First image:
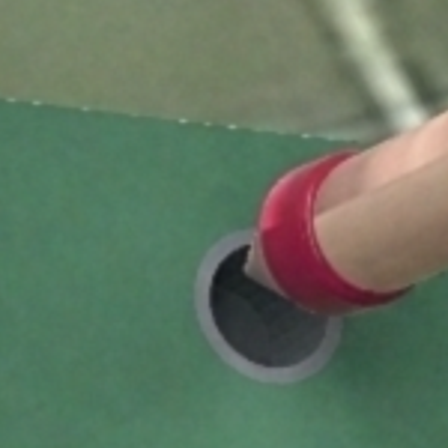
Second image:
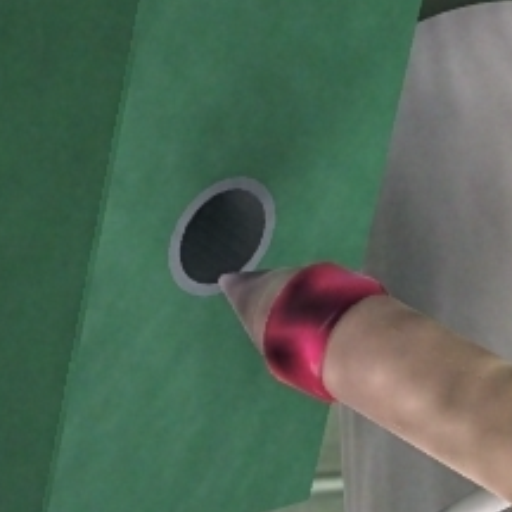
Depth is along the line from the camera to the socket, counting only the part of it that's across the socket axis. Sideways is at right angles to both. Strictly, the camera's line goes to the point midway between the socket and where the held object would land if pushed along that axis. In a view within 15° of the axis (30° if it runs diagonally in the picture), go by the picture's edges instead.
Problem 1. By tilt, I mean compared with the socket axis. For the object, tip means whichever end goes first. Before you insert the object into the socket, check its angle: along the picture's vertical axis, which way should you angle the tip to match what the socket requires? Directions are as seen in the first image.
Down
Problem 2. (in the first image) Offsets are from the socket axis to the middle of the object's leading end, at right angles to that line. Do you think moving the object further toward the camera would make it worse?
Yes
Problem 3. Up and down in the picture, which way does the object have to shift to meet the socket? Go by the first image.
Down
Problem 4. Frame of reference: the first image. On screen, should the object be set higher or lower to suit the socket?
lower
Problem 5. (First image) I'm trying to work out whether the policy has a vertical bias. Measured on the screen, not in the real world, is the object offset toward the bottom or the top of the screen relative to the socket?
Top
